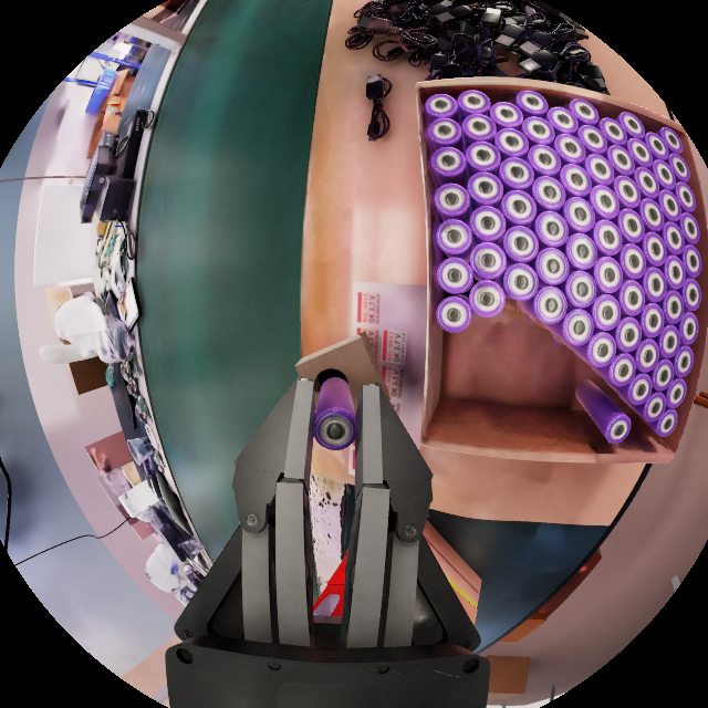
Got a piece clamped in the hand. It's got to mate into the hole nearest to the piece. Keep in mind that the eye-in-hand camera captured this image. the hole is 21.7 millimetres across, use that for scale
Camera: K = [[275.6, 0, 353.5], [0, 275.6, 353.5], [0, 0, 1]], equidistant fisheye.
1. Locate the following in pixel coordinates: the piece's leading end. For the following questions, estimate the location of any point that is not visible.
[335, 391]
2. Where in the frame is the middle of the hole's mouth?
[331, 385]
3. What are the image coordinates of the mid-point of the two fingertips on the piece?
[336, 404]
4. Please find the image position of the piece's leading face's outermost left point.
[320, 391]
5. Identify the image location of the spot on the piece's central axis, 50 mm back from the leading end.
[335, 418]
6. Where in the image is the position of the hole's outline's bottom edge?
[331, 401]
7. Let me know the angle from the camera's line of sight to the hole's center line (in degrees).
14°
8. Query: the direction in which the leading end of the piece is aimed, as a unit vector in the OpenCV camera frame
[-0.06, -0.11, 0.99]
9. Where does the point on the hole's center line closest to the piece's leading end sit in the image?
[331, 387]
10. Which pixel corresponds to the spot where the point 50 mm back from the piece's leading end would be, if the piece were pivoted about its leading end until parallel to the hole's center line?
[334, 419]
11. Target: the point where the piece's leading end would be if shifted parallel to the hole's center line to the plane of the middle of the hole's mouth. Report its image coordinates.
[335, 388]
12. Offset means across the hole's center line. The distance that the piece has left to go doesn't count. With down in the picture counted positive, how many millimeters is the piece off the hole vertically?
2 mm
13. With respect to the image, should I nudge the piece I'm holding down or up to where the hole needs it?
up
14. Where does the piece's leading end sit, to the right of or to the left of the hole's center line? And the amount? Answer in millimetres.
right, 3 mm
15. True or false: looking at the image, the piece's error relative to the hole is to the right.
True
